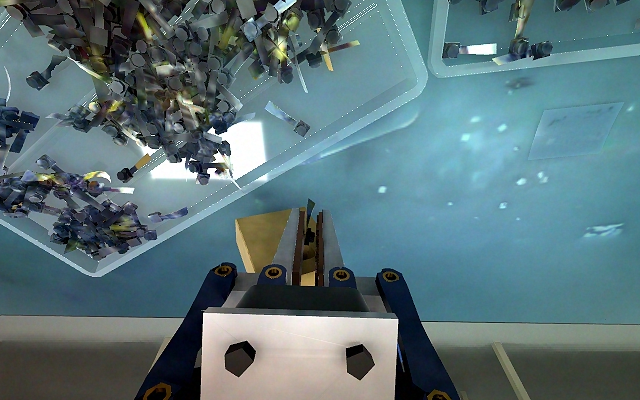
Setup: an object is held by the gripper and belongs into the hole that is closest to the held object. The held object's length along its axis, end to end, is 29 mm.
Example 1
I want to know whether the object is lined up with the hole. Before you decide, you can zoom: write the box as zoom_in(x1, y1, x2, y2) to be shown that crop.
zoom_in(270, 180, 370, 280)
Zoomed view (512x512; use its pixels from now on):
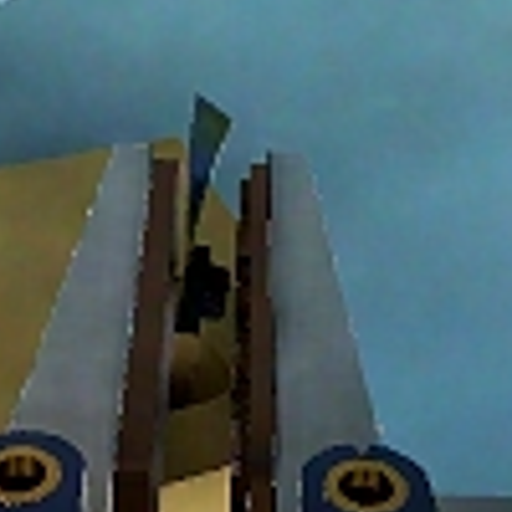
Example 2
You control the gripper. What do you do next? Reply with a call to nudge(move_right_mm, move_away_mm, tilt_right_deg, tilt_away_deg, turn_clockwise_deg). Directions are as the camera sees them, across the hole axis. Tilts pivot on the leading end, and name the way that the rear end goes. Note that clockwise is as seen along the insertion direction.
nudge(-1.5, 0.9, -1, -3, 0)
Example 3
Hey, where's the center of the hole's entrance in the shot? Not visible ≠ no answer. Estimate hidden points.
(177, 366)
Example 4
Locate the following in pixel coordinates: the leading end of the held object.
(198, 316)
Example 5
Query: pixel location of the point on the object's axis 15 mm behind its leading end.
(215, 213)
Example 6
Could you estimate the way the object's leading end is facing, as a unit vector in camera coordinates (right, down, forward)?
[-0.15, 0.84, 0.52]
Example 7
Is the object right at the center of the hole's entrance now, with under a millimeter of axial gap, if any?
No
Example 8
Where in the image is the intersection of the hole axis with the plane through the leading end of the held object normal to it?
(186, 308)
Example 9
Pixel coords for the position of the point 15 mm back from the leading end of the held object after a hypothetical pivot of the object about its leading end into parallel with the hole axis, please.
(213, 217)
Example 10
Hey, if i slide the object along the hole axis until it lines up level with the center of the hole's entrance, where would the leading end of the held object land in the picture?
(189, 373)
